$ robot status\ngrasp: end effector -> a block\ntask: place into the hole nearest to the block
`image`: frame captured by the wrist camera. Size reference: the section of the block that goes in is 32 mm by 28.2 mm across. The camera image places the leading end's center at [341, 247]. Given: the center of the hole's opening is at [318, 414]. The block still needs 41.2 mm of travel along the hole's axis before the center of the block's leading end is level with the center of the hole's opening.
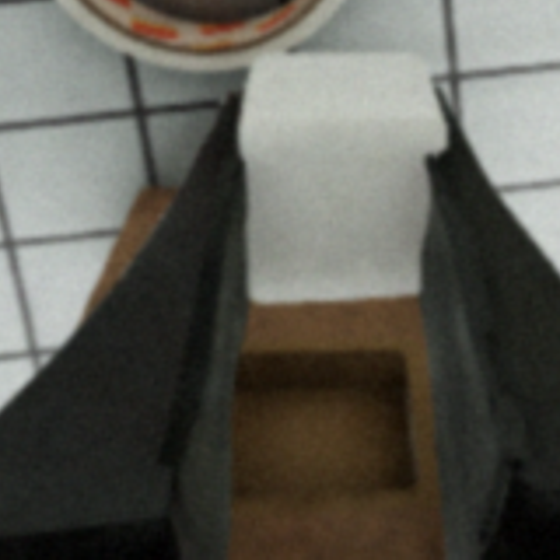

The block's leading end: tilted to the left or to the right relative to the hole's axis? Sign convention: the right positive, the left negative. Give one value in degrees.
1
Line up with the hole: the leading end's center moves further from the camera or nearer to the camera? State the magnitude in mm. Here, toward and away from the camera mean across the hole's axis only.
further, 5.6 mm
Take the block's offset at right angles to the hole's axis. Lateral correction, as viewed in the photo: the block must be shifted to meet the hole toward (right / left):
Left
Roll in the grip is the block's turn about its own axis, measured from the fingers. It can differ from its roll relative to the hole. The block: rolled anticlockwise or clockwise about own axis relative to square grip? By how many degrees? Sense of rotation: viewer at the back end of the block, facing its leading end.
anticlockwise, 1°
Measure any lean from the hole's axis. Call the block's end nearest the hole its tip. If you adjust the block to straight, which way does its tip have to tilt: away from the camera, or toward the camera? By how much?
Toward the camera, 4 degrees
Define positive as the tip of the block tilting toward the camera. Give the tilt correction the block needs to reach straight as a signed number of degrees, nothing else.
4
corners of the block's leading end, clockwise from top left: [260, 203], [418, 197], [439, 301], [246, 310]
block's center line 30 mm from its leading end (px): [340, 97]
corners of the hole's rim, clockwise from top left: [233, 352], [405, 347], [422, 491], [208, 500]
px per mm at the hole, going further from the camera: 4.2
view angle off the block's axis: 51°
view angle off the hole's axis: 45°
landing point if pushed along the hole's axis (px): [341, 438]
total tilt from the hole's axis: 4°
